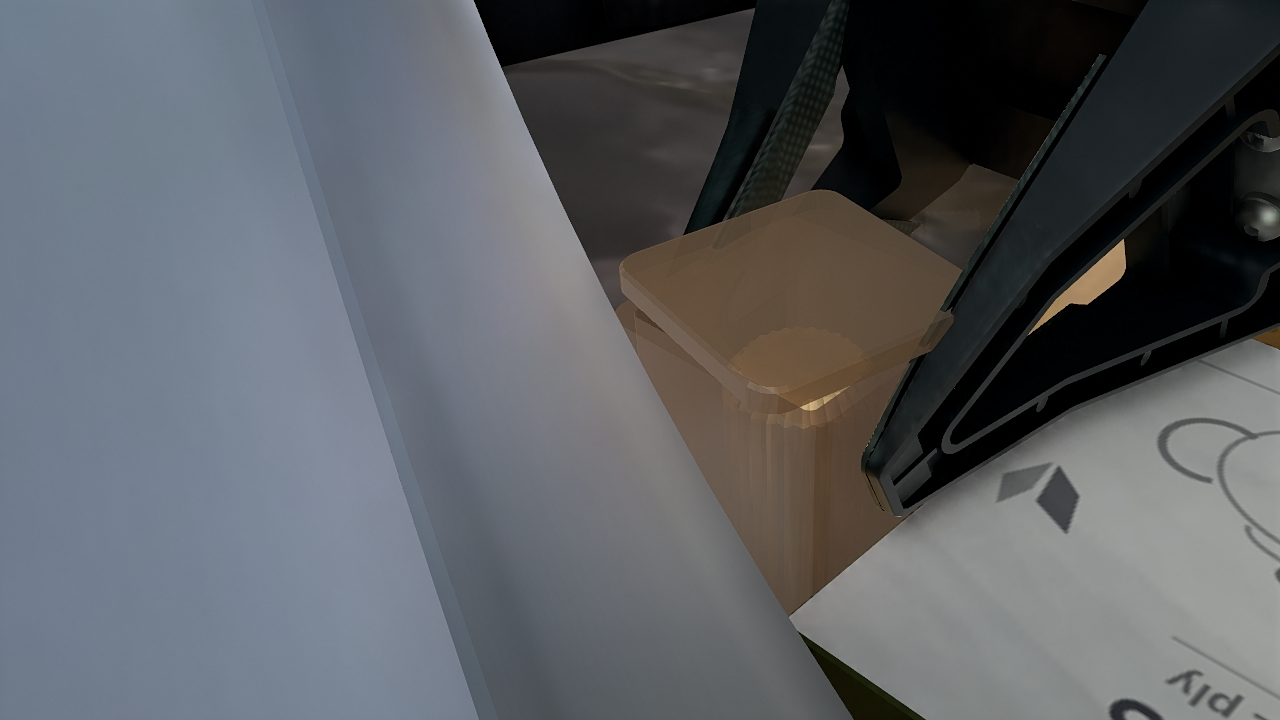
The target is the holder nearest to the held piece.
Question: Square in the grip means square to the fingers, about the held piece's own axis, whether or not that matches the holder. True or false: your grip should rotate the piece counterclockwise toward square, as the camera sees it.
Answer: True
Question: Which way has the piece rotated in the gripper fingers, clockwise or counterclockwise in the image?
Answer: Clockwise
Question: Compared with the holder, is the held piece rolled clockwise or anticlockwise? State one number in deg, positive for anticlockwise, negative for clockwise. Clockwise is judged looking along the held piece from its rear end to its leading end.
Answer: -13
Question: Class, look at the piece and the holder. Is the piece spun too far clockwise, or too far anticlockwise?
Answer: clockwise
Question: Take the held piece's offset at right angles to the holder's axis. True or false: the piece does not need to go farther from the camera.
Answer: False
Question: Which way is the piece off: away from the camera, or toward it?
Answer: toward
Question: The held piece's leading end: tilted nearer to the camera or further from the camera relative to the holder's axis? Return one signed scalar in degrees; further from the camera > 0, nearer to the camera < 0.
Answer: 0
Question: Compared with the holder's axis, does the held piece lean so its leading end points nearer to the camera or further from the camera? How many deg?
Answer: 0°
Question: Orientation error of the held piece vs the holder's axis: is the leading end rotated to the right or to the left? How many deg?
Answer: 0°
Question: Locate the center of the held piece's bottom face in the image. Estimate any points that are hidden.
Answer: [799, 299]
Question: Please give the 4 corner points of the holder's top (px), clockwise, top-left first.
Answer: [601, 314], [784, 209], [999, 300], [813, 435]
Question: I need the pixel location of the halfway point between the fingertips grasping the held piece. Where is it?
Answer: [775, 408]
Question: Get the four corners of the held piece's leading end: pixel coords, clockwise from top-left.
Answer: [610, 281], [826, 203], [1005, 319], [764, 424]
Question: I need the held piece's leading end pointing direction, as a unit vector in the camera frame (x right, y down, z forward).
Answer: [0.07, 0.80, 0.59]
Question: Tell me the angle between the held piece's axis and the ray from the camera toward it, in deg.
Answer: 56
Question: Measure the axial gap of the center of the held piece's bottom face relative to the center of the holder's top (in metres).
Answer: 0.002
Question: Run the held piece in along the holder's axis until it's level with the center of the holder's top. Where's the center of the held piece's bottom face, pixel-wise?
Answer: [799, 310]
